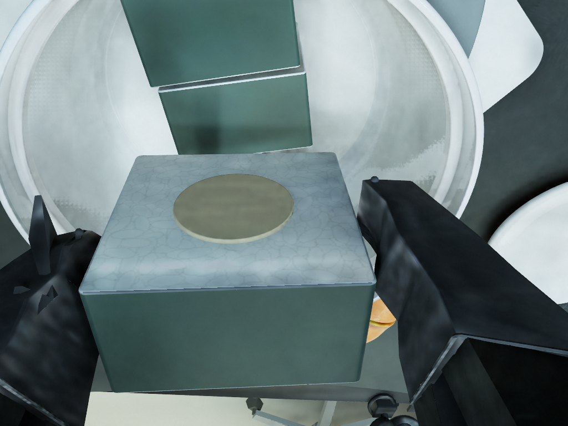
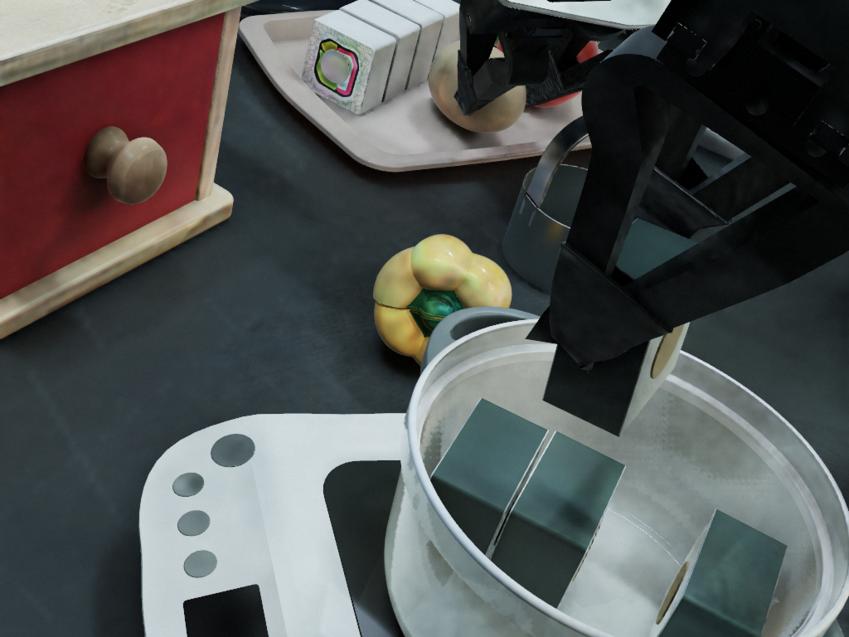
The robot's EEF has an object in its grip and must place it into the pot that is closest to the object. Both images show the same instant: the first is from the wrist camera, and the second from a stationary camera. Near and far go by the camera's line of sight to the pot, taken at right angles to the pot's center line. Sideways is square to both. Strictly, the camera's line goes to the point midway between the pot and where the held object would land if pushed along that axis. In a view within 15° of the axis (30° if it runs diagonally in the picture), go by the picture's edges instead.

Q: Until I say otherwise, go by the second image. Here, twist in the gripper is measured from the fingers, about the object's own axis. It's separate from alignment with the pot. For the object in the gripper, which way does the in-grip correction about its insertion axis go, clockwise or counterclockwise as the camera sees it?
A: counterclockwise
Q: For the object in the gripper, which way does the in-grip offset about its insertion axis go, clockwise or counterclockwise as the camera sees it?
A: clockwise
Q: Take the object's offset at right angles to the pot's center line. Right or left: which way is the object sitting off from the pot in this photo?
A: left
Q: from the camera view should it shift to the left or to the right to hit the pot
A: to the right
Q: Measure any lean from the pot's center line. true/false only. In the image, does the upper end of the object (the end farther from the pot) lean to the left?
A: true
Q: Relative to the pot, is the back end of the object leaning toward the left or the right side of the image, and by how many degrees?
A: Toward the left side, 6 degrees
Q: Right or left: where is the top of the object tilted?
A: left
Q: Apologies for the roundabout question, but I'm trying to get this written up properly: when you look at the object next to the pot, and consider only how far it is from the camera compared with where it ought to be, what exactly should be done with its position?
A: Move it closer to the camera
